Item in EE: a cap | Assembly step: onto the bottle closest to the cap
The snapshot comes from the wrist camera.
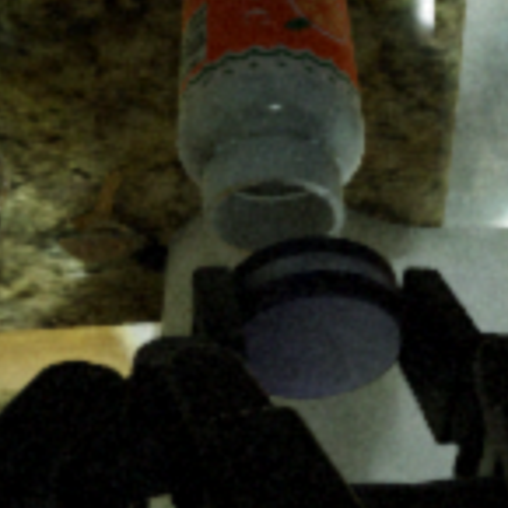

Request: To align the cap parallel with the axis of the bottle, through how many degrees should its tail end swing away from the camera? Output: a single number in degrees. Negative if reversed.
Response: 10.9
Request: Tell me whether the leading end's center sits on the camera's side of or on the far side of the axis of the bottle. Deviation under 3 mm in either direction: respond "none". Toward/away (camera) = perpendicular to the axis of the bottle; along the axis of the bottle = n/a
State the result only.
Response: Camera's side
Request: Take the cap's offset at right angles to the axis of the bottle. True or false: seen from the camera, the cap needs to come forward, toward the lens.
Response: False
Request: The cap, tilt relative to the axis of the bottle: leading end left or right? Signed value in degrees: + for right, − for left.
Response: -3.6
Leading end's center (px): (308, 297)
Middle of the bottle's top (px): (273, 220)
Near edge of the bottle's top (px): (270, 176)
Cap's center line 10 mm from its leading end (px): (313, 333)
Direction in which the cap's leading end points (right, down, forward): [0.01, -0.77, 0.64]
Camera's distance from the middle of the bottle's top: 20.6 cm
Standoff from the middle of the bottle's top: 28.2 mm
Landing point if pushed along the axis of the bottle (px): (303, 194)
